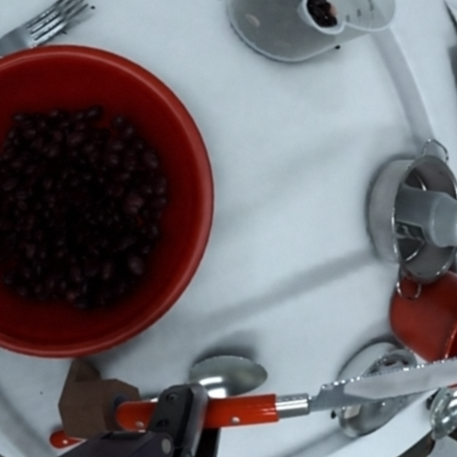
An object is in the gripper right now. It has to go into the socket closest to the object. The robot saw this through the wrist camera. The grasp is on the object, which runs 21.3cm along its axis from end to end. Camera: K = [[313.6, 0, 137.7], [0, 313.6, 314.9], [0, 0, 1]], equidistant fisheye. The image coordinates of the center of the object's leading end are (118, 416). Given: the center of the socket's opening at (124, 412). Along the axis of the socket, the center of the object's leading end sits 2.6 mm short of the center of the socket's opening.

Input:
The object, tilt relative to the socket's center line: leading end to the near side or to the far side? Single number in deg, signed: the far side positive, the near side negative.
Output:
-4
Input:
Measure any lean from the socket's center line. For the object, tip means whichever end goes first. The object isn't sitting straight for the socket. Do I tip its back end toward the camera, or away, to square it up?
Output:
Toward
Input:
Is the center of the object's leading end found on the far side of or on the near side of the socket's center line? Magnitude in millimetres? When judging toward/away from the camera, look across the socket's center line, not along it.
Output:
9 mm to the near side
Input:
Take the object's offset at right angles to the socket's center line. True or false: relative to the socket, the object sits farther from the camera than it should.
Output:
False
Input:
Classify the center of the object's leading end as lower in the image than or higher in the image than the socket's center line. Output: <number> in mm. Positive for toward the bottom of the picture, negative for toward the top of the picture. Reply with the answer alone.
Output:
2
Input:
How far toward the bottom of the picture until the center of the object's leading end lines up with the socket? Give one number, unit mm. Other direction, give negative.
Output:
-2
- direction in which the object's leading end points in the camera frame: [-0.84, 0.18, 0.51]
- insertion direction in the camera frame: [-0.80, 0.20, 0.57]
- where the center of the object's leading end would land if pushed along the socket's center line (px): (114, 416)
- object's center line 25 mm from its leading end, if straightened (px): (155, 416)
